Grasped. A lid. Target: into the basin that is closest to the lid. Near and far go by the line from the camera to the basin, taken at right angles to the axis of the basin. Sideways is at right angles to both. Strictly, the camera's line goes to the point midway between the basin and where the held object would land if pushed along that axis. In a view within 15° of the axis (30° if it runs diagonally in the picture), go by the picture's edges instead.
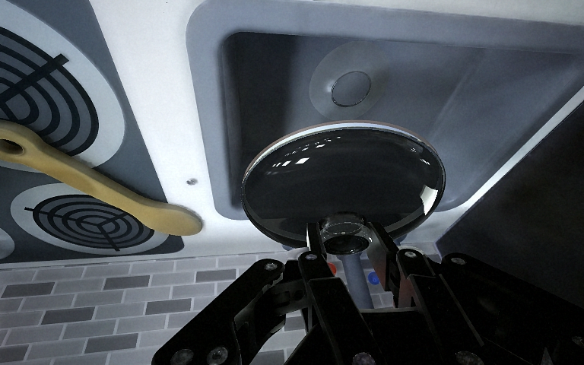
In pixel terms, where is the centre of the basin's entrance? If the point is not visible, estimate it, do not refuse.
(379, 148)
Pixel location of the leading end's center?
(338, 195)
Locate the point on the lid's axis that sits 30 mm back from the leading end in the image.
(343, 237)
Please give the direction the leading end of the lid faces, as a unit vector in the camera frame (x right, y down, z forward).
[-0.01, -0.79, 0.61]
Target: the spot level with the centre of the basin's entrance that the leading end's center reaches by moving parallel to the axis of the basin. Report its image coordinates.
(325, 150)
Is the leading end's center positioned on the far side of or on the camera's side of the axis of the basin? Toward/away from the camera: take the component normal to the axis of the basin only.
camera's side
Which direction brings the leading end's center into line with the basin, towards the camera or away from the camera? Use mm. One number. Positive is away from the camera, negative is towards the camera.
+19
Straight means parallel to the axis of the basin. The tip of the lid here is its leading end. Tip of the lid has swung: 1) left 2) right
2
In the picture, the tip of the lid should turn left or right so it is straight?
left
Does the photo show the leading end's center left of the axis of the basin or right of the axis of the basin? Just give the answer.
left
